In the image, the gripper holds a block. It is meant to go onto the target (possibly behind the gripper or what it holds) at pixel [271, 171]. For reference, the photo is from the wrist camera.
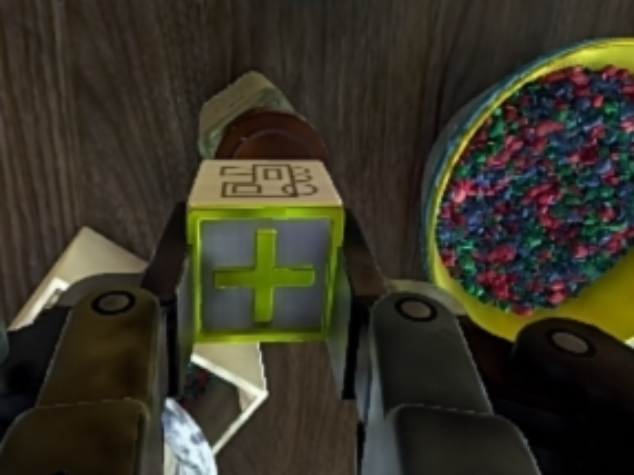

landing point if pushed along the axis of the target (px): [243, 152]
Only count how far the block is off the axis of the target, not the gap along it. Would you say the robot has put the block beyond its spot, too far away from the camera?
No
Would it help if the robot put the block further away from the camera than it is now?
Yes
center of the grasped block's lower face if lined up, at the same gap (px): [302, 242]
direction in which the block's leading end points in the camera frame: [-0.04, -0.31, 0.95]
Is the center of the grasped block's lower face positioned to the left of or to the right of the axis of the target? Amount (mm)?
left, 7.5 mm
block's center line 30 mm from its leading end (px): [263, 279]
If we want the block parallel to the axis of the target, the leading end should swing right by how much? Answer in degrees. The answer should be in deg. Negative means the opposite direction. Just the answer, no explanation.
-5
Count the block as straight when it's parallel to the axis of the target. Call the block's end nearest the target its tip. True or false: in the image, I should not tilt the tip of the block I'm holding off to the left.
False
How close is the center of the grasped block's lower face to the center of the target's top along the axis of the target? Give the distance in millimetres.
Can't tell exactly from this far: probably 45 to 64 mm. A closer look would settle it.
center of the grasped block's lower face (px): [261, 216]
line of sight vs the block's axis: 23°
